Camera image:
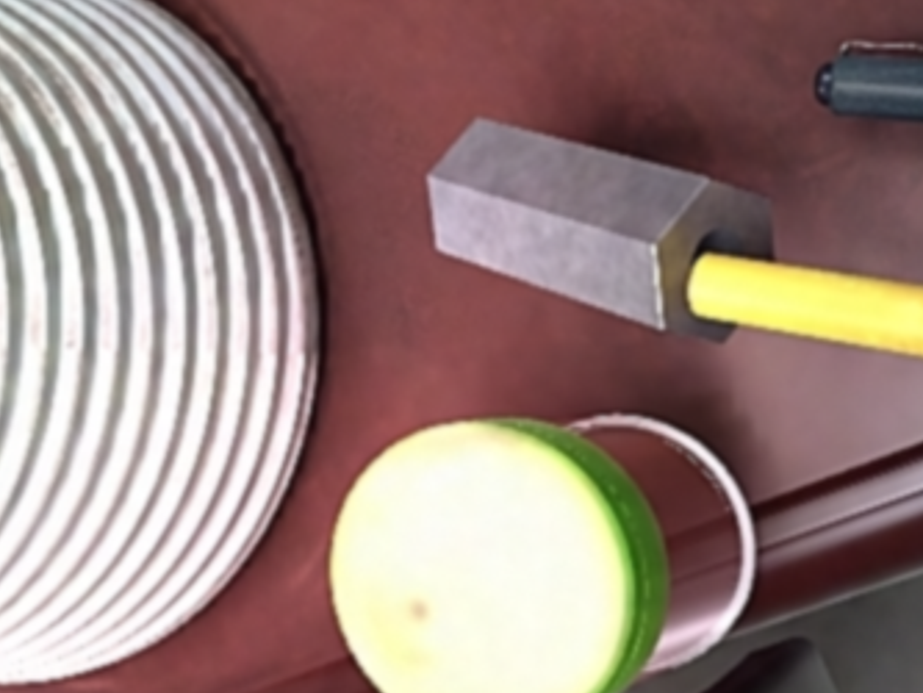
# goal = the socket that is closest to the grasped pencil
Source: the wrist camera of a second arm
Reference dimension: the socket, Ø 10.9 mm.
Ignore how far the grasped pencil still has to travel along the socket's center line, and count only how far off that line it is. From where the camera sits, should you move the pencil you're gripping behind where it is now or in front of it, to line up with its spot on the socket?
Behind

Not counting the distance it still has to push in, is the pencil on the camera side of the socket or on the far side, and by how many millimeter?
On the camera side, 4.2 mm.

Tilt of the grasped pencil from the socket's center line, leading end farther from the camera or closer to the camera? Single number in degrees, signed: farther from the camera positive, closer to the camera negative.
-11.7

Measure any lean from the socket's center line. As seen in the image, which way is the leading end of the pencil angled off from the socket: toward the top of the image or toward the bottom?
bottom

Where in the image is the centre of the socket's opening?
(717, 262)

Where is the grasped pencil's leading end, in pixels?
(705, 284)

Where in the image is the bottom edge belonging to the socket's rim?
(705, 297)

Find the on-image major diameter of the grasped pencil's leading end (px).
64

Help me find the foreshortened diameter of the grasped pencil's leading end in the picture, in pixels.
33

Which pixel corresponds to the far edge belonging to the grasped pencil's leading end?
(721, 290)

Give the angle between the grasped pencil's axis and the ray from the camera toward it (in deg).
60.8

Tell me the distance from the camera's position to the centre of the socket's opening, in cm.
32.1 cm

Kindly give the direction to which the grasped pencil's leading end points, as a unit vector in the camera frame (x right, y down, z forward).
[-0.64, -0.10, 0.76]

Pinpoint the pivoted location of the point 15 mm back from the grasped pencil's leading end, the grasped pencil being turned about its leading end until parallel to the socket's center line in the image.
(786, 310)

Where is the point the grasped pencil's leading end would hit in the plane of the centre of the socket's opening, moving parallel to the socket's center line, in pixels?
(690, 280)

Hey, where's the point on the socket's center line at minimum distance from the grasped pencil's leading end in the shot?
(732, 267)

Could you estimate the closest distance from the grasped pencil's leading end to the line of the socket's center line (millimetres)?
5.6
